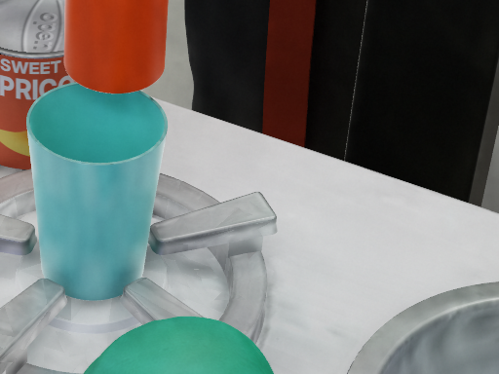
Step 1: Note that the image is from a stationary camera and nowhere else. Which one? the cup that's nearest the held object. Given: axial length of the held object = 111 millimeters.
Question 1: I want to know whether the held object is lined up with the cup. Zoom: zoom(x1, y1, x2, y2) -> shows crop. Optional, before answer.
zoom(0, 0, 290, 290)
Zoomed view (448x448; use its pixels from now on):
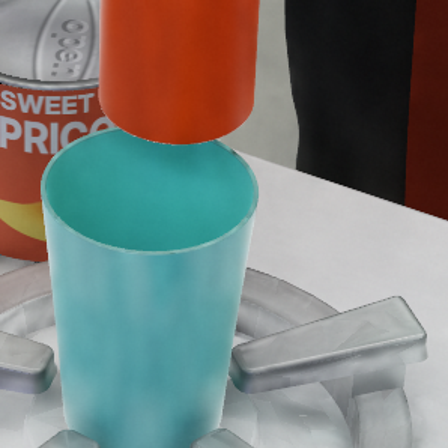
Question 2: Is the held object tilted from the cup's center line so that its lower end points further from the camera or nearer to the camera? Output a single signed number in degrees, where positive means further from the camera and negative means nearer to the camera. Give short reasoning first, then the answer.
Lower end at (176, 100)
20 mm back along its center line: (179, 26)
If it were straight, that would be at (179, 25)
The difference has a component of 0.6 px nearer to the camera
At about 2.51 px/mm, that's 0.6 / 2.51 = 0.2 mm
Its back end leans asin(0.2 / 20) = 1° that way, so its lower end points further from the camera
Answer: 1
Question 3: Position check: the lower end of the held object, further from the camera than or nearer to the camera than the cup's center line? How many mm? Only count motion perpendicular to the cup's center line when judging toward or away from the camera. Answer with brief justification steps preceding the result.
Lower end at (176, 100), cup at (150, 186)
Gap along the axis ≈ 14.7 mm
Pushed straight in, it lands at (174, 153)
Its miss has a component of 34.1 px further from the camera
Scale that way ≈ 2.63 px/mm
Offset = 34.1 / 2.63 = 13.0 mm
Answer: Further, 13.0 mm
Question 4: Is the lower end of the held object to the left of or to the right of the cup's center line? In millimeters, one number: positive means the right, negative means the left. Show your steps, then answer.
Lower end at (176, 100), cup at (150, 186)
Gap along the axis ≈ 14.7 mm
Pushed straight in, it lands at (174, 153)
Its miss has a component of 22.7 px to the right
Scale that way ≈ 4.45 px/mm
Offset = 22.7 / 4.45 = 5.1 mm
Answer: 5.1
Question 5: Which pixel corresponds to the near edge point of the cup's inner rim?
(147, 251)
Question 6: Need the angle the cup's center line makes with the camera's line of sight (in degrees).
53°
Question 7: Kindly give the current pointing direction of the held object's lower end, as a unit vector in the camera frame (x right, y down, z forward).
[-0.08, 0.77, 0.64]
